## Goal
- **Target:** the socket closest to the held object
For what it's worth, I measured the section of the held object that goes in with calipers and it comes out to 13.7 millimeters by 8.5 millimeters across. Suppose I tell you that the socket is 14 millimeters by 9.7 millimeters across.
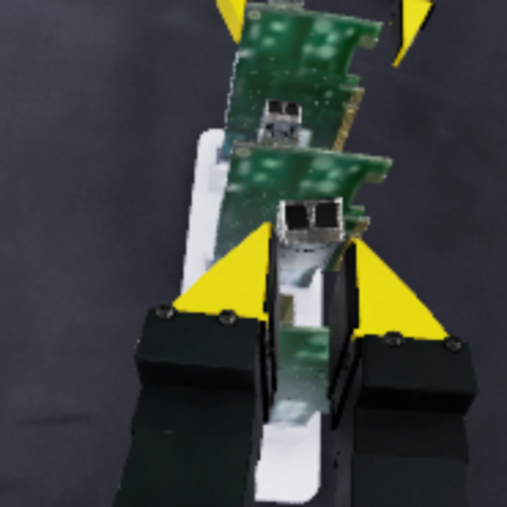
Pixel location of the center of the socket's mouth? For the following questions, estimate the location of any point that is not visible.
(273, 306)

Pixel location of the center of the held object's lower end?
(298, 260)

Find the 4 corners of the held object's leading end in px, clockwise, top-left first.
(274, 247), (320, 244), (322, 272), (276, 275)

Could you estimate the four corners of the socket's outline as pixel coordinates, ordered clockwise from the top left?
(253, 291), (294, 295), (293, 321), (252, 318)

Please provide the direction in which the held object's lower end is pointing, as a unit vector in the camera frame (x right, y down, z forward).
[-0.05, 0.09, 0.99]

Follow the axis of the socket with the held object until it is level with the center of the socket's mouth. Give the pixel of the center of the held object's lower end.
(279, 306)

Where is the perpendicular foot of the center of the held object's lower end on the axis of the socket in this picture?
(290, 259)

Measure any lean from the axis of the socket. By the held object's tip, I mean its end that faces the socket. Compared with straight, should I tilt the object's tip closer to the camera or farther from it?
Closer to the camera.

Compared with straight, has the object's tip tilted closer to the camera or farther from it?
Farther from the camera.

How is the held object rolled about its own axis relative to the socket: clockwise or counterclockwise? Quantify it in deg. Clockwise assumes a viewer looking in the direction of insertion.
counterclockwise, 7°

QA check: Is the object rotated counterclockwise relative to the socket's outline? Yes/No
Yes

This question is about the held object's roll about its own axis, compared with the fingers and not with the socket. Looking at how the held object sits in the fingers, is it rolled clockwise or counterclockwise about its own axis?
counterclockwise

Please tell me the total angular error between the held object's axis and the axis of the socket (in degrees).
20°
